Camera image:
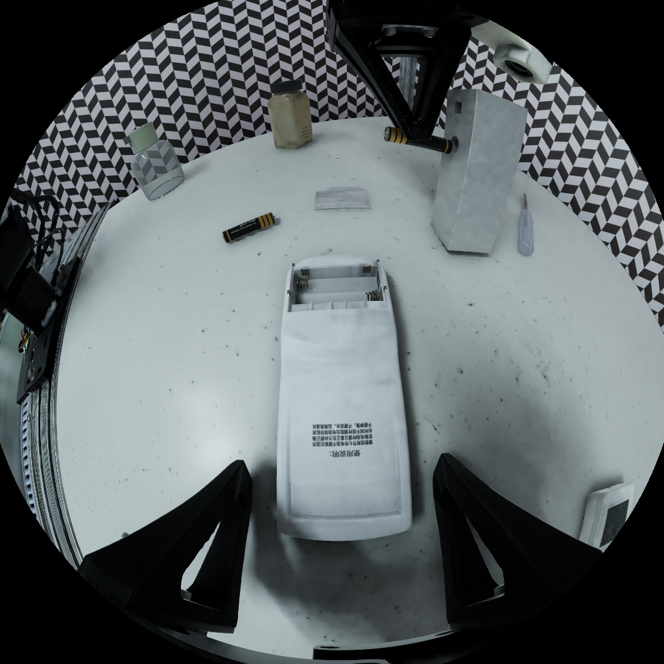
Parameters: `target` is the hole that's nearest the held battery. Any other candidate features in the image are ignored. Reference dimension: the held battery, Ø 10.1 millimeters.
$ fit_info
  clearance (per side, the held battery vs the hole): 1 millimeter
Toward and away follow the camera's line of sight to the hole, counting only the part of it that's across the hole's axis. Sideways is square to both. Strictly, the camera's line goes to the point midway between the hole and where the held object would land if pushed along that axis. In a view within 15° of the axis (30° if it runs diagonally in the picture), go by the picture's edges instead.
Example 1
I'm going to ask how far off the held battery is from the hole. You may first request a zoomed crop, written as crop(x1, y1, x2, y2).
crop(390, 90, 490, 190)
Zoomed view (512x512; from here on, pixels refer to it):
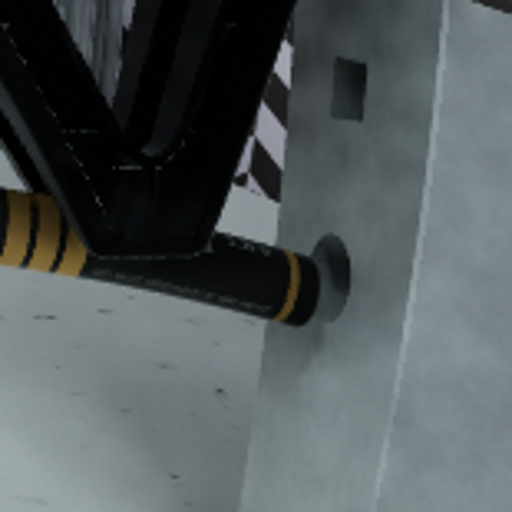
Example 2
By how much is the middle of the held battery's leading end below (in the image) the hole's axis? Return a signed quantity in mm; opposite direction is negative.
3
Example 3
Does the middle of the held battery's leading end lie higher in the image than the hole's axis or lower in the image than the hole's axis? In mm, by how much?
3 mm lower
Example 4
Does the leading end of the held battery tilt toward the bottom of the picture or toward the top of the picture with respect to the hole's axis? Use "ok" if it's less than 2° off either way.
Down
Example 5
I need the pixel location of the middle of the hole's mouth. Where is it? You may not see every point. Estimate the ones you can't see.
[328, 278]
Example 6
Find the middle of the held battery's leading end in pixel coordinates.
[308, 293]
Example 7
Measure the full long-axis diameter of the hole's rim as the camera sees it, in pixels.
89
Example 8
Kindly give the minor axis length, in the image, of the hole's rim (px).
44
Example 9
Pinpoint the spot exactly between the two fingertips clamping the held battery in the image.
[128, 242]
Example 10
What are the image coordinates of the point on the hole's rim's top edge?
[331, 233]
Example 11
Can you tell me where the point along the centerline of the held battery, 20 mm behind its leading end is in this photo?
[161, 256]
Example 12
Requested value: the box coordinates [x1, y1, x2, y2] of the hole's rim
[307, 233, 351, 322]
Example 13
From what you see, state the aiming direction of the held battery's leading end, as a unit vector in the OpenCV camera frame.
[1.00, 0.02, 0.03]
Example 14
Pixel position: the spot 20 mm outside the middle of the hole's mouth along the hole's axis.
[180, 252]
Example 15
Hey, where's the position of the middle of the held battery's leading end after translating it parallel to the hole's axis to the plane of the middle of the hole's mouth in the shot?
[322, 296]
